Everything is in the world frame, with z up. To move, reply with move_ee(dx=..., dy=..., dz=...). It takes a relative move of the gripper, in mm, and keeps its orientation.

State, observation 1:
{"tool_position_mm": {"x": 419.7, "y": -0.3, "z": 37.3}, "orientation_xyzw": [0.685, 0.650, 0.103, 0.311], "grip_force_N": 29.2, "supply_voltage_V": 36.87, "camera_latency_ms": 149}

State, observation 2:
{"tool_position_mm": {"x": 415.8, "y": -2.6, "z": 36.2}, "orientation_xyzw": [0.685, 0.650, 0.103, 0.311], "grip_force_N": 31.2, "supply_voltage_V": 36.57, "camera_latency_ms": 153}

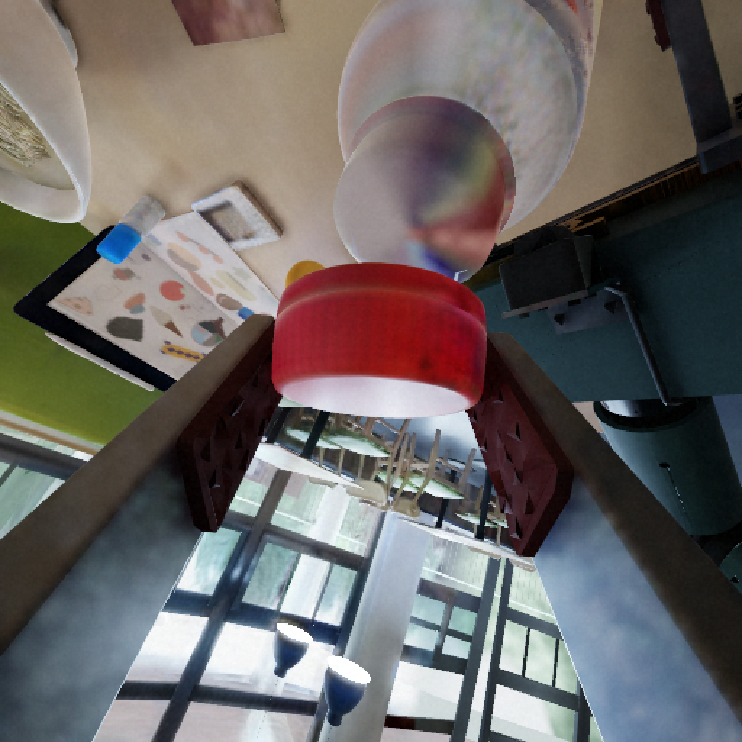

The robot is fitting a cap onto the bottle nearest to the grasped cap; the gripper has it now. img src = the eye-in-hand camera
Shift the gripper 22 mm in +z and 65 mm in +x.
move_ee(dx=65.0, dy=0.0, dz=22.0)

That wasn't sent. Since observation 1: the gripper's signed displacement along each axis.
{"x": -3.9, "y": -2.3, "z": -1.1}

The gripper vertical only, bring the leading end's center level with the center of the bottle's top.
move_ee(dx=0.0, dy=0.0, dz=-20.3)
